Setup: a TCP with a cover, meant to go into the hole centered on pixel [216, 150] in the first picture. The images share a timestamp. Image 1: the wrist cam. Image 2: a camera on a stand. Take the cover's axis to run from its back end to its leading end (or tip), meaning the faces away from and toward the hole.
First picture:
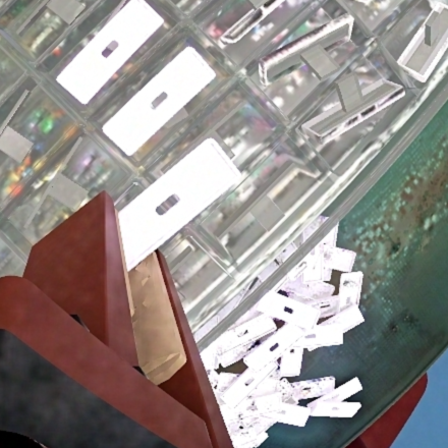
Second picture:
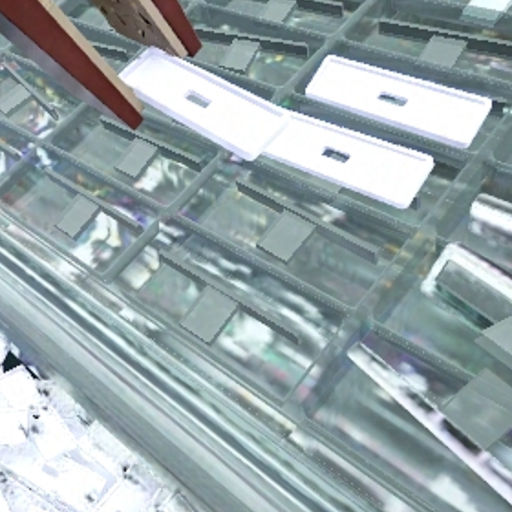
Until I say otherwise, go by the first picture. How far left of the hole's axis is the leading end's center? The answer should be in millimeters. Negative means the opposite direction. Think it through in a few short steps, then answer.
Leading end at [167, 204], hole at [216, 150]
Gap along the axis ≈ 24.5 mm
Pushed straight in, it lands at [165, 194]
Its miss has a component of 50.6 px left
Scale that way ≈ 3.39 px/mm
Offset = 50.6 / 3.39 = 14.9 mm
=> +14.9
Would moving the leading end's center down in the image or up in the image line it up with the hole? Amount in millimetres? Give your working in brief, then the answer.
Leading end at [167, 204], hole at [216, 150]
Gap along the axis ≈ 24.5 mm
Pushed straight in, it lands at [165, 194]
Its miss has a component of 44.7 px down in the image
Scale that way ≈ 3.39 px/mm
Offset = 44.7 / 3.39 = 13.2 mm
=> Up, 13.2 mm
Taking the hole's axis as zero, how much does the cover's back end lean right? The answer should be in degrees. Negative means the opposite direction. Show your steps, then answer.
Leading end at [167, 204]
10 mm back along its center line: [172, 210]
If it were straight, that would be at [167, 209]
The difference has a component of 4.2 px right
At about 4.67 px/mm, that's 4.2 / 4.67 = 0.9 mm
Its back end leans asin(0.9 / 10) = 5° that way, so its leading end points left
=> +5
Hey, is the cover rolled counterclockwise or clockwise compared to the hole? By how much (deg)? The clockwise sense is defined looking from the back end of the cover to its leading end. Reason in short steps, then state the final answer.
Across its leading end, its midline runs from [109, 252] to [224, 156]
Matched to the hole, that would run from [114, 256] to [220, 151]
So it's rolled about 5° clockwise
=> Clockwise, 5°
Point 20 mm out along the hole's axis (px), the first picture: [227, 149]
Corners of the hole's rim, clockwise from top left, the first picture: [141, 173], [239, 77], [288, 129], [191, 224]
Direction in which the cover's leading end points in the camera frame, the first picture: [-0.08, -0.16, 0.98]
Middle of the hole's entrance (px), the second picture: [284, 220]
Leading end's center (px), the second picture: [197, 103]
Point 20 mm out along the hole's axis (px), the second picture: [283, 158]
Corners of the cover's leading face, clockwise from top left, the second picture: [117, 86], [154, 54], [293, 123], [251, 164]
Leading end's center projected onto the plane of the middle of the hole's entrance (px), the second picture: [209, 179]
